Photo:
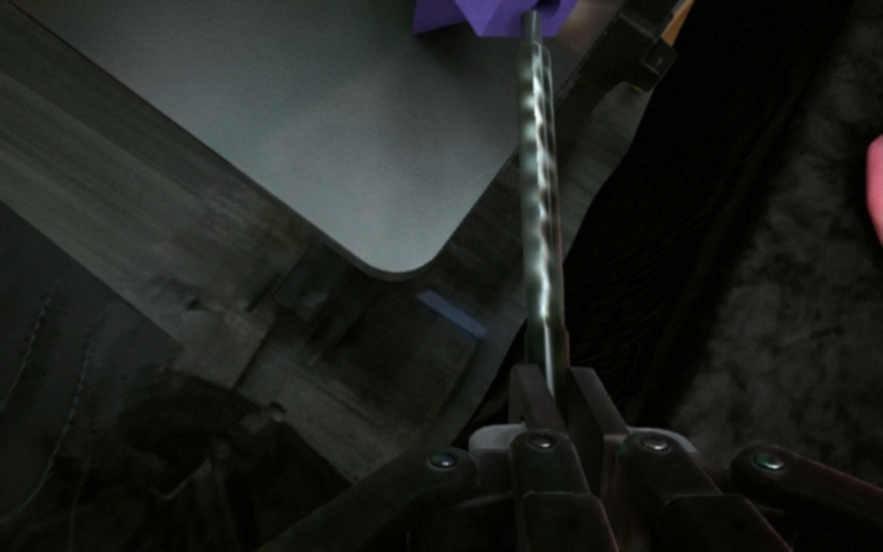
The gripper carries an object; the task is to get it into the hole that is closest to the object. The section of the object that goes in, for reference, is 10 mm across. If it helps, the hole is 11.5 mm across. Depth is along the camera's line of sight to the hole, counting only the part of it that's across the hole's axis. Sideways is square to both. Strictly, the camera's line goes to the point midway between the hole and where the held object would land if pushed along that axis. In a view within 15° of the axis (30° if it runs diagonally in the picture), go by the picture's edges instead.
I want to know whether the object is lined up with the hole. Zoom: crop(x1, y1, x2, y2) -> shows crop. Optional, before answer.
crop(440, 0, 620, 180)
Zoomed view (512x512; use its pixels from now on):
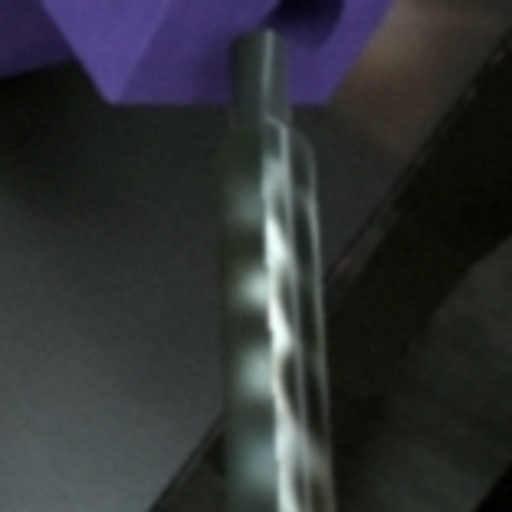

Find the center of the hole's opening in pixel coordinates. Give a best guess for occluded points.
(295, 29)

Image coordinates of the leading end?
(257, 48)

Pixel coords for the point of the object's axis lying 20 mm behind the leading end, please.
(265, 216)

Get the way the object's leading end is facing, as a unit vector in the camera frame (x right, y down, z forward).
[0.00, -0.96, 0.29]

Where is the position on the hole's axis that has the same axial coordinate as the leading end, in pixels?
(309, 49)

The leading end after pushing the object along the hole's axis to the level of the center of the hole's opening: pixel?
(242, 27)

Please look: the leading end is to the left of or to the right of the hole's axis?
left

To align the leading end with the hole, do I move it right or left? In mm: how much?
4.2 mm right

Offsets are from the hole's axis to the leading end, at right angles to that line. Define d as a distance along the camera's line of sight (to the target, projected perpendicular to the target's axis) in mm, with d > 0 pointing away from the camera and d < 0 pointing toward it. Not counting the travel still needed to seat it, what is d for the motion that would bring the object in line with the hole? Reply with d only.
6.5

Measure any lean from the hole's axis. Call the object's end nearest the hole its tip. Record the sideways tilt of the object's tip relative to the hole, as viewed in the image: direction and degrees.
Right, 26°

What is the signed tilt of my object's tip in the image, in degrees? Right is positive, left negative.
26°
